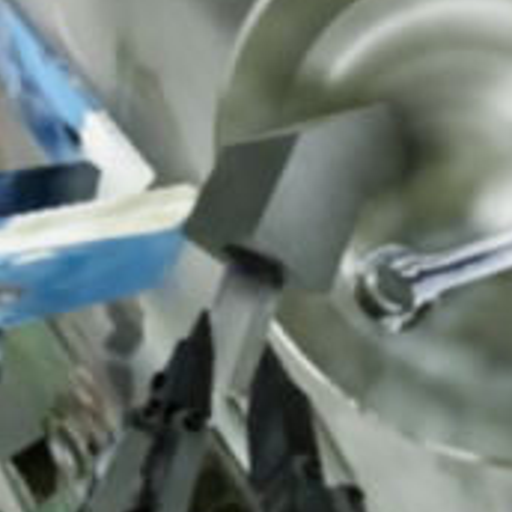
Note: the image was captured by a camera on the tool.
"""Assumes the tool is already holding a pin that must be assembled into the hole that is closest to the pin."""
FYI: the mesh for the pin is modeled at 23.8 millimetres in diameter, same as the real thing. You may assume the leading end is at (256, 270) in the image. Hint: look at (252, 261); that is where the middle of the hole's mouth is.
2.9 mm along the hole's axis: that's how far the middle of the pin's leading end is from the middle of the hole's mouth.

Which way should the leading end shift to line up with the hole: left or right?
left

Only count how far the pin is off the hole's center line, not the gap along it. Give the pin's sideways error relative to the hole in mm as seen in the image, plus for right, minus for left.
+3.3 mm
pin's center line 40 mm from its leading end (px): (220, 369)

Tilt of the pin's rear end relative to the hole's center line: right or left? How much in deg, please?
right, 4 degrees

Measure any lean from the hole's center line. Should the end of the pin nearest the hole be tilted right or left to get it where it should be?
right
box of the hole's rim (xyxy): [221, 244, 283, 276]
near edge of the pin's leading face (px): (261, 261)
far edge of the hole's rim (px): (248, 269)
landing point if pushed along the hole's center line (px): (259, 264)
